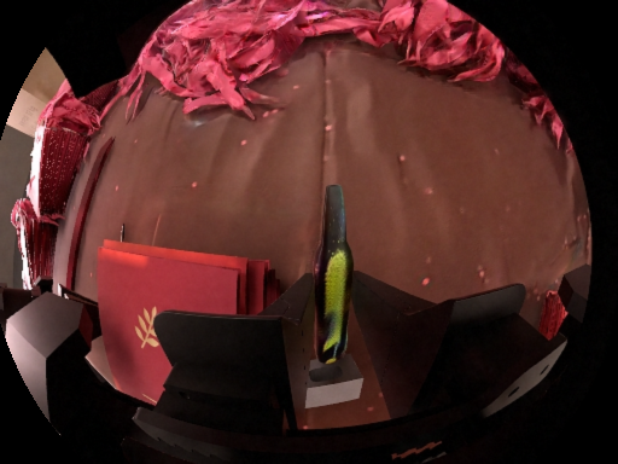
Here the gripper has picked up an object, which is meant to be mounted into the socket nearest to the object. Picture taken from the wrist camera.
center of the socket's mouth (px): x=325, y=373
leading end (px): x=329, y=360
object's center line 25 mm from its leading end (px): x=331, y=337
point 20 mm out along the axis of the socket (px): x=327, y=351
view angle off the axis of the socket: 41°
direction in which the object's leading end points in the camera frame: [0.03, 0.92, 0.38]
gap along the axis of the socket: 1 mm
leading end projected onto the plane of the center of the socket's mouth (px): x=329, y=361

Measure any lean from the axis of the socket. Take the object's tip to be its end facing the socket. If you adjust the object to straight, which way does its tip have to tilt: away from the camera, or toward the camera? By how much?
Toward the camera, 11 degrees

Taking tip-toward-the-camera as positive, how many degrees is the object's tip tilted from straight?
-11 degrees

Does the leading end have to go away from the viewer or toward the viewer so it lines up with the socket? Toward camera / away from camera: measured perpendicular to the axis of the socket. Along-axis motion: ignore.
toward

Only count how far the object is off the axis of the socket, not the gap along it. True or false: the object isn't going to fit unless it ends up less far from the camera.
True
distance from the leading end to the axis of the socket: 11 mm
